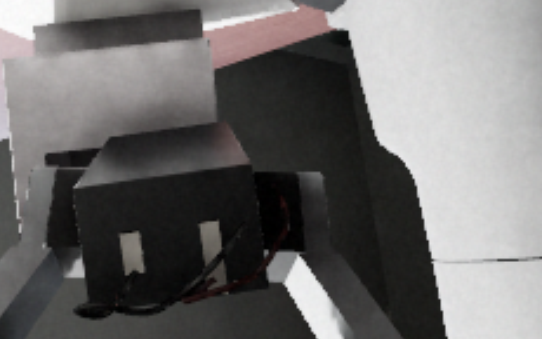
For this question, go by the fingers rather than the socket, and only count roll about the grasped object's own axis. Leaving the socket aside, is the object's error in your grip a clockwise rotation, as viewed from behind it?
No

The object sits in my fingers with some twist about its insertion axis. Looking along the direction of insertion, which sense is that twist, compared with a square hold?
Counterclockwise

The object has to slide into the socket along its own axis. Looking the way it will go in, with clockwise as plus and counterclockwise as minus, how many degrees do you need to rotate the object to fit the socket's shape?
+2°

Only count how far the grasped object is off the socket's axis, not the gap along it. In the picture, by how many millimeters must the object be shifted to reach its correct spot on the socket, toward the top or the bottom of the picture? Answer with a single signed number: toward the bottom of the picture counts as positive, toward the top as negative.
+8 mm

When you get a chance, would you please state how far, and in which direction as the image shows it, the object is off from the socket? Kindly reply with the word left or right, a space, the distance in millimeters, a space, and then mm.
right 14 mm
